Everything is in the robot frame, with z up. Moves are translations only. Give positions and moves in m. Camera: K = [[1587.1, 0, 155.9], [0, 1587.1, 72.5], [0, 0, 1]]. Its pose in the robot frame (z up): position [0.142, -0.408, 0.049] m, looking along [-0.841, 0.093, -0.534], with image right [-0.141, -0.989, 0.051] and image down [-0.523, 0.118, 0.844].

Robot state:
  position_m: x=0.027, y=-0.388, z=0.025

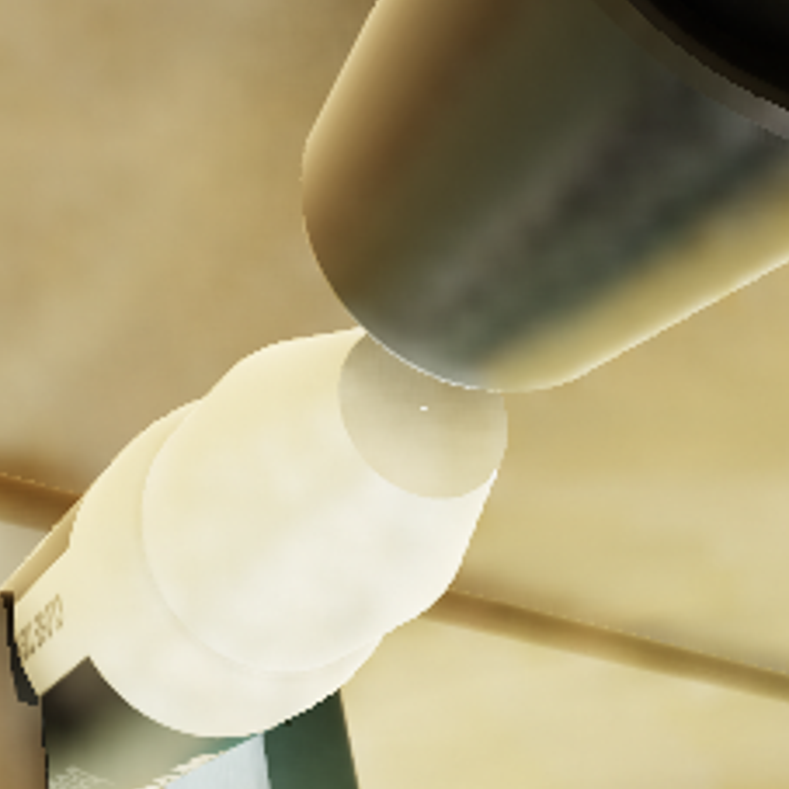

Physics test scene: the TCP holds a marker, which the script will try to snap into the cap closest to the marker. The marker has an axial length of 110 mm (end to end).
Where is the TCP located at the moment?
x=0.027, y=-0.388, z=0.025

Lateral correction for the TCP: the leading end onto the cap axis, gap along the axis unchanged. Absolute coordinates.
x=0.027, y=-0.388, z=0.019
